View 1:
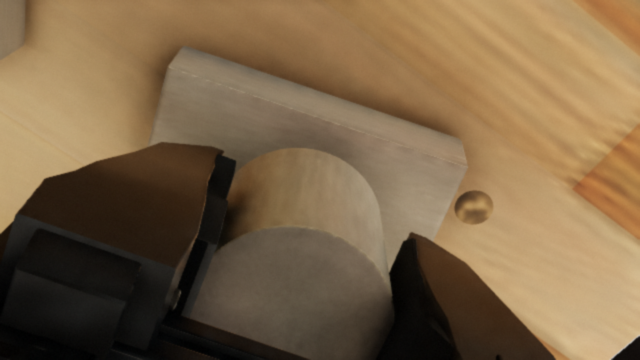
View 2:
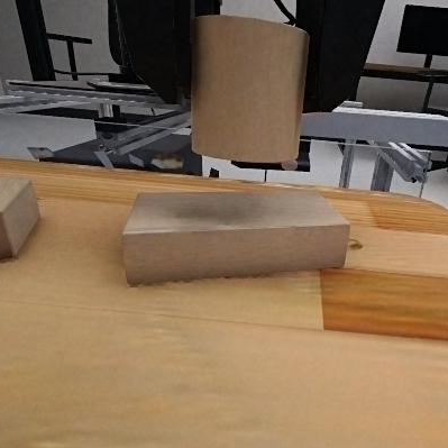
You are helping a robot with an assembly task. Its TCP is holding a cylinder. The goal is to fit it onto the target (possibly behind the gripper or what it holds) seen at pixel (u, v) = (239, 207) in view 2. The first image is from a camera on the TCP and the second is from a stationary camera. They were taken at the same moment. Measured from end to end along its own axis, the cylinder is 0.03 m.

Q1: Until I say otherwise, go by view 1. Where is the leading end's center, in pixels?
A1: (298, 224)
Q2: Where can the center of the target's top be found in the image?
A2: (297, 183)
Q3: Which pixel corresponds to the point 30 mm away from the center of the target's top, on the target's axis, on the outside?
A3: (281, 264)
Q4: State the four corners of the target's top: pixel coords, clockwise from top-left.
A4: (166, 65), (469, 167), (413, 287), (132, 197)
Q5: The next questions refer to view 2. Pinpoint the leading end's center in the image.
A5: (246, 152)
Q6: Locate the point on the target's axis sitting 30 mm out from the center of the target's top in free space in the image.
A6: (241, 100)
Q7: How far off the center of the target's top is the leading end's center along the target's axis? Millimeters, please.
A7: 16.3 mm
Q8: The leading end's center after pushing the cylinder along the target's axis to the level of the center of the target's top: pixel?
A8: (244, 206)
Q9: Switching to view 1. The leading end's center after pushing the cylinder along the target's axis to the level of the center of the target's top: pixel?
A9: (305, 184)
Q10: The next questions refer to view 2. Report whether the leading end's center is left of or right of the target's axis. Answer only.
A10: right
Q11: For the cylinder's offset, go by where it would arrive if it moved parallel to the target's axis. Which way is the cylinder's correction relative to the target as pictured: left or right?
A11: Left
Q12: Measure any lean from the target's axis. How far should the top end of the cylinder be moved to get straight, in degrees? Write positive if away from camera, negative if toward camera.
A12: -4°
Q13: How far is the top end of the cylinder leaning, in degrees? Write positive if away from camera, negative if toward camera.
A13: +4°
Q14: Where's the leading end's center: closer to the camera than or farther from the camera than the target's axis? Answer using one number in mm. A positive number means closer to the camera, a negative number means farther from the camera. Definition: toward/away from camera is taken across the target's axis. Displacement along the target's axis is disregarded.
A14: -0.5
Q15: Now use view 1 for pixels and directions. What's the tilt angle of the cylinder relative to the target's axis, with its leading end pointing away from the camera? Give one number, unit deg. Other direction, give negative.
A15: 3
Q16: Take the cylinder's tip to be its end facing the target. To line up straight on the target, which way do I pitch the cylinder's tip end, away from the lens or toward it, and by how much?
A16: Toward the lens, 3°
